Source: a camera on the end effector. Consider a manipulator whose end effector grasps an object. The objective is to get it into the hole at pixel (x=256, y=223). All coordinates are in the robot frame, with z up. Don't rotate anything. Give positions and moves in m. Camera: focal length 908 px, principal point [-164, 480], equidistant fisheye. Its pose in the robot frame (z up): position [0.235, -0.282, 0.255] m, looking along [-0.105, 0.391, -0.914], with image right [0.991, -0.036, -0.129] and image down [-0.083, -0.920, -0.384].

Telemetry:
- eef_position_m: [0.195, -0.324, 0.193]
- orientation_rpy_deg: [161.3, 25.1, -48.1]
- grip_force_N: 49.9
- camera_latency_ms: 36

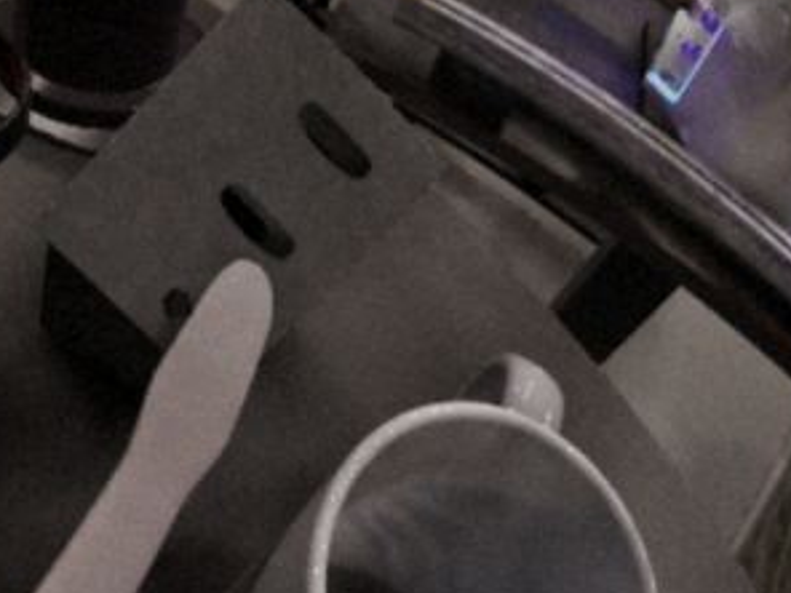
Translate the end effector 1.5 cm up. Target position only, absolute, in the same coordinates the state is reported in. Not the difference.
[0.195, -0.324, 0.208]
